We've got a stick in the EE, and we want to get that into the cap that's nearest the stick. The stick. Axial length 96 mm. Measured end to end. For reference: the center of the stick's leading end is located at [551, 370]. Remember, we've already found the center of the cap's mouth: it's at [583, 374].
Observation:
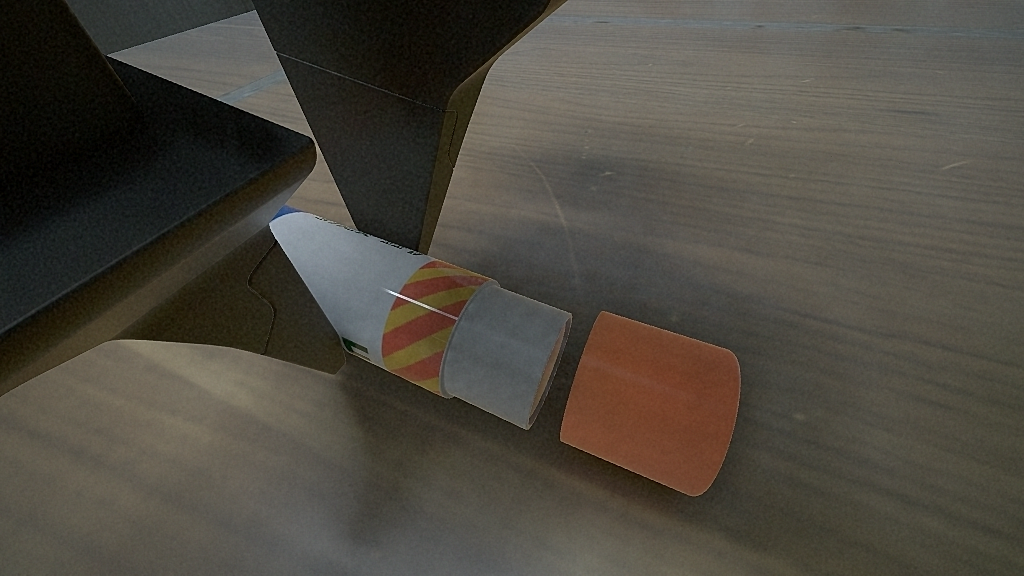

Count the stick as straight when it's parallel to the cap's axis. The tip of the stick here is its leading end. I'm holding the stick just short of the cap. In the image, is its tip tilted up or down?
Down
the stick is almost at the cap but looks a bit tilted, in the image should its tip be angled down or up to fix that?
its tip should be angled up.
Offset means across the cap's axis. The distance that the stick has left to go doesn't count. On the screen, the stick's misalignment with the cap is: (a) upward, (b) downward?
(b) downward
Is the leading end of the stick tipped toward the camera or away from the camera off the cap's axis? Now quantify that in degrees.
Away, 4.1 degrees
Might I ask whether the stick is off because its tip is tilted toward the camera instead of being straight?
No
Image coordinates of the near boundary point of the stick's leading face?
[544, 369]
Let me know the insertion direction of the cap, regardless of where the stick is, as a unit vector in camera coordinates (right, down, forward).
[0.90, 0.27, -0.33]
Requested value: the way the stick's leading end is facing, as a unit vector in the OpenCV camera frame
[0.91, 0.33, -0.27]
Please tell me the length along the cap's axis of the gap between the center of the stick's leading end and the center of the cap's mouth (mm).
5.9 mm
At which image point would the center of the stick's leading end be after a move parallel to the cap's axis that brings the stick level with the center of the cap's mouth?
[579, 381]
